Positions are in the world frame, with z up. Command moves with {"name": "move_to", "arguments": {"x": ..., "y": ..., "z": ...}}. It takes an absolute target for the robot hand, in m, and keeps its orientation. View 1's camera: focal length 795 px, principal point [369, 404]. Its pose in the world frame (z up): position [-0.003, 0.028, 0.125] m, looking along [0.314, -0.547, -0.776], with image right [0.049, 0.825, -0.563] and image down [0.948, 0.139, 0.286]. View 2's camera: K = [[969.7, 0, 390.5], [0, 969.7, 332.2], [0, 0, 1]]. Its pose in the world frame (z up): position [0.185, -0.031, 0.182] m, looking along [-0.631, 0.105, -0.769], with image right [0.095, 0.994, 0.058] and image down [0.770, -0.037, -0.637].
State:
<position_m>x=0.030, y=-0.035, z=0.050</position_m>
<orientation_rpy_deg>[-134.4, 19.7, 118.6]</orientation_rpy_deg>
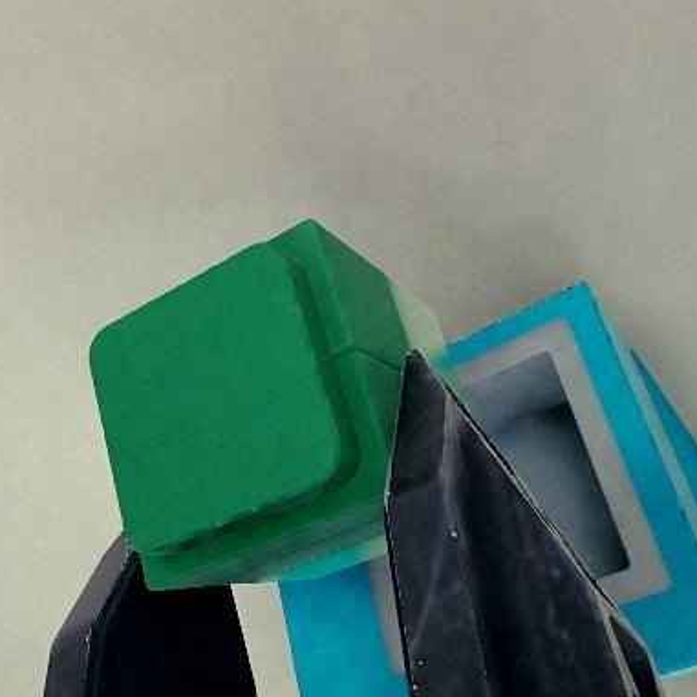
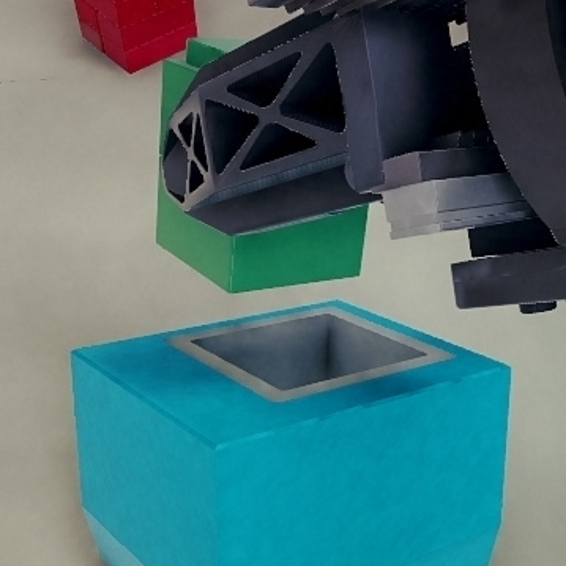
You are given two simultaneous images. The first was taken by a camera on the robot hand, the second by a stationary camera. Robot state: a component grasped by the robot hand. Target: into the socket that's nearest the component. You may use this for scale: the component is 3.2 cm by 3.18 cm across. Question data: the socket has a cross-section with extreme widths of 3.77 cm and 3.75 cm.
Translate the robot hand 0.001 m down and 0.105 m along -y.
{"name": "move_to", "arguments": {"x": 0.030, "y": -0.140, "z": 0.049}}
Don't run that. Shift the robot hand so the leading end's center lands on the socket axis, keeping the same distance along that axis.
{"name": "move_to", "arguments": {"x": 0.032, "y": -0.024, "z": 0.051}}
